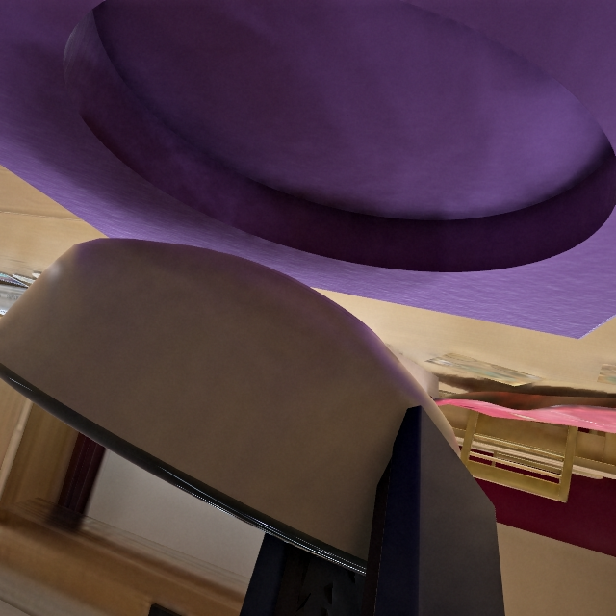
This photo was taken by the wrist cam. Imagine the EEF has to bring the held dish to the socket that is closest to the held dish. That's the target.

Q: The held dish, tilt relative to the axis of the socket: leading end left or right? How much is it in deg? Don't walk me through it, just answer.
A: Right, 13.5 deg

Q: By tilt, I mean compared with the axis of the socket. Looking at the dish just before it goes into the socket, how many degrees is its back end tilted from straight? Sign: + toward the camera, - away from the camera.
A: +2.2°

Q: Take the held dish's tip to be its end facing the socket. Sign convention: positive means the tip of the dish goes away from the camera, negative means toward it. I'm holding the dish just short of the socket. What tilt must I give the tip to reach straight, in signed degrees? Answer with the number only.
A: -2.2

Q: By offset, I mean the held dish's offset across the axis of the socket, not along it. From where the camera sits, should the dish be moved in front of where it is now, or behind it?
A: in front
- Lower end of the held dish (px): [290, 308]
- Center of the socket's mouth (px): [330, 183]
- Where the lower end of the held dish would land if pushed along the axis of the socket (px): [310, 231]
